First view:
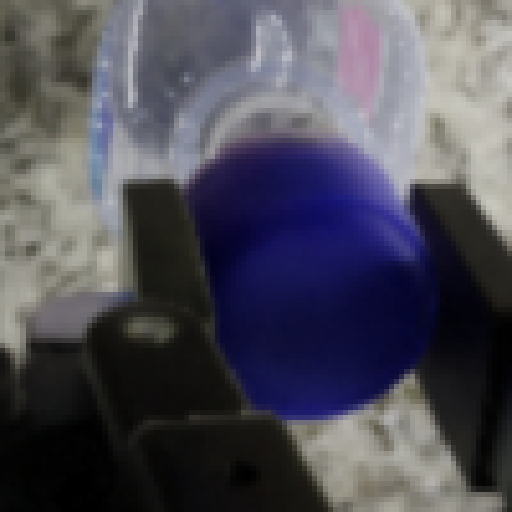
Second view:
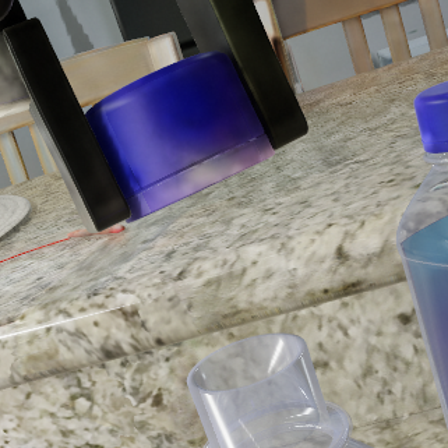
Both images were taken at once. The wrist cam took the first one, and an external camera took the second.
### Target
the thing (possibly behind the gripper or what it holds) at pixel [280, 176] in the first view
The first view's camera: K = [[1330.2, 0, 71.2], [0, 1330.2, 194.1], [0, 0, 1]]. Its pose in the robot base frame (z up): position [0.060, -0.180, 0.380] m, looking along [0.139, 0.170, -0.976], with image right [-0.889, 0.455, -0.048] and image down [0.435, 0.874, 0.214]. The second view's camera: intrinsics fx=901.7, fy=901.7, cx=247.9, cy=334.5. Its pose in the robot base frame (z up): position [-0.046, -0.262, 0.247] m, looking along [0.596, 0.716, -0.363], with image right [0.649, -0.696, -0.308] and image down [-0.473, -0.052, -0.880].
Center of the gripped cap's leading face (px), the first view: (284, 238)
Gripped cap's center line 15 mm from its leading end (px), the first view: (303, 294)
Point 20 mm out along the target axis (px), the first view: (295, 204)
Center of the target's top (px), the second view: (246, 361)
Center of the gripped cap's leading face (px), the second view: (201, 189)
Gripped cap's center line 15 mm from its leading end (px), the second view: (166, 114)
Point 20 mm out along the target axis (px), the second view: (213, 271)
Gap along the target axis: 35.5 mm
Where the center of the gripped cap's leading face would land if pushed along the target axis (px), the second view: (258, 354)
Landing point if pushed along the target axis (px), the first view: (259, 182)
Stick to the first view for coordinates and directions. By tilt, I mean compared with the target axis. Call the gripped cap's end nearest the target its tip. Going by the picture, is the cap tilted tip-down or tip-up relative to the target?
tip-up
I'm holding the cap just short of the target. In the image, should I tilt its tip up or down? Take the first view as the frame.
Down
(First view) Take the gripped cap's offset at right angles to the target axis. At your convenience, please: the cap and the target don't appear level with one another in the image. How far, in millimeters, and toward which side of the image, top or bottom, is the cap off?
Toward the bottom, 1.0 mm
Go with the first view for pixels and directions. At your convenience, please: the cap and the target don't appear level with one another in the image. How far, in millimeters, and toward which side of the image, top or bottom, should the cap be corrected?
Toward the top, 1.0 mm
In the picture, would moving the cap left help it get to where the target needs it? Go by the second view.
Yes
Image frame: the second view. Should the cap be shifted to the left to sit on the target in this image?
Yes
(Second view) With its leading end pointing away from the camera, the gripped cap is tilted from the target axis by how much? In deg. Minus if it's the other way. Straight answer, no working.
-11
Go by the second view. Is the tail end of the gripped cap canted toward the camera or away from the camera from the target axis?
Away
